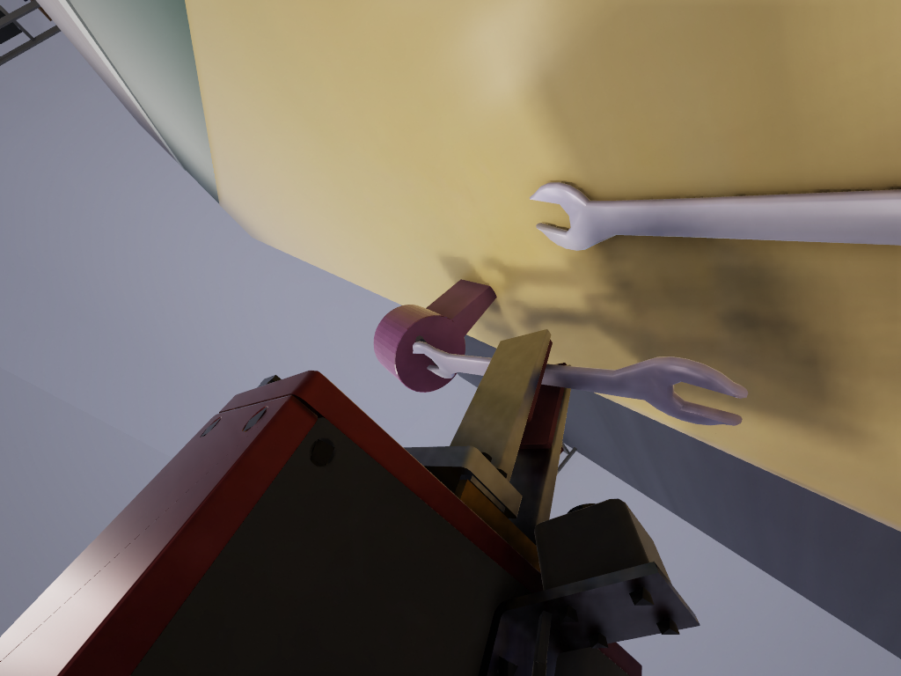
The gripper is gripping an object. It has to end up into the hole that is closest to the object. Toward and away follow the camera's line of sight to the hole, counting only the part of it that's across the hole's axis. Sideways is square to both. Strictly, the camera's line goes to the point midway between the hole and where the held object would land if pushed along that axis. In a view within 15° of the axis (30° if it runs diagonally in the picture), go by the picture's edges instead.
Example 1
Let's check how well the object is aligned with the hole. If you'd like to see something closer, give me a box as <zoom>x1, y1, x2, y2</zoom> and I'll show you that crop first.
<zoom>330, 300, 510, 480</zoom>
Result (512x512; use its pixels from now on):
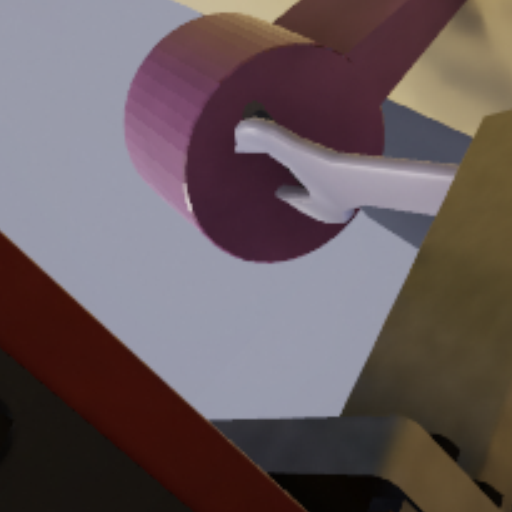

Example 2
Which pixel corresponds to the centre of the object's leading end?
[257, 167]

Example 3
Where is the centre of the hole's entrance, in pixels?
[290, 156]

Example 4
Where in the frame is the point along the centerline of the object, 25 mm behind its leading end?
[316, 175]

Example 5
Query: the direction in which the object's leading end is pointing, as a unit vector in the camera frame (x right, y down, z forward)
[-0.57, -0.02, 0.82]

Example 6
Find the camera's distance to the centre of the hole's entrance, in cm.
26.0 cm

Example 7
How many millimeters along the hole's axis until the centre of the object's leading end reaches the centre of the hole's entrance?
15.4 mm

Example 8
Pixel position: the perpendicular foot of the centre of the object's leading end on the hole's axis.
[320, 175]

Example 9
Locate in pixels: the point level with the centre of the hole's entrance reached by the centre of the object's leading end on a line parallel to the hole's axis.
[229, 148]

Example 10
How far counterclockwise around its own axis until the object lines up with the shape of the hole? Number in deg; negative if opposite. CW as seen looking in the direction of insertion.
+1

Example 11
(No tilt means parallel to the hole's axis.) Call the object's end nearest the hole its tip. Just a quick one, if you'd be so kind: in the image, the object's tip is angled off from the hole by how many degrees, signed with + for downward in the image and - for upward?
+13°

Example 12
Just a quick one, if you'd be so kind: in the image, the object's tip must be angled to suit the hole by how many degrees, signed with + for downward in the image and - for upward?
-13°

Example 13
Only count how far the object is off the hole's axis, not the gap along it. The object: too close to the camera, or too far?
Too close
